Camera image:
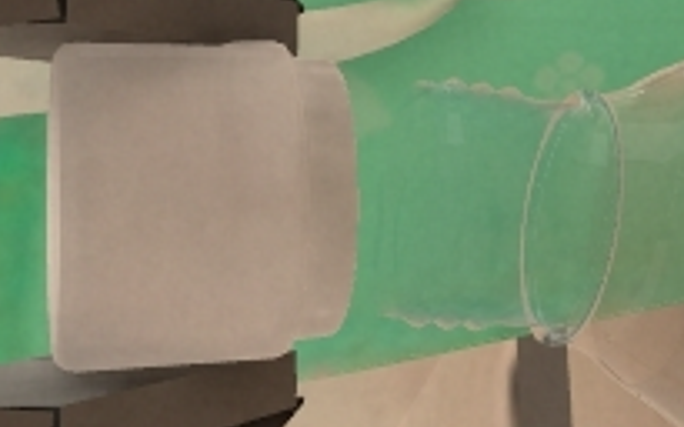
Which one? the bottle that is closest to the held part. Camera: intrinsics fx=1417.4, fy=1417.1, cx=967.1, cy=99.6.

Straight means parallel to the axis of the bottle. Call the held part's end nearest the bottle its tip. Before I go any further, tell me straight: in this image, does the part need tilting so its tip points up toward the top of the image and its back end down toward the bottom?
No
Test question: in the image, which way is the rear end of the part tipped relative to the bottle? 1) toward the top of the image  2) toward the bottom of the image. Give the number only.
2
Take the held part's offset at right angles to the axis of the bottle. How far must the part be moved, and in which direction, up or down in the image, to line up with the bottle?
0.8 mm up
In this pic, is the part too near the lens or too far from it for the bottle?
Too far
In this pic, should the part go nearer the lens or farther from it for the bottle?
Nearer
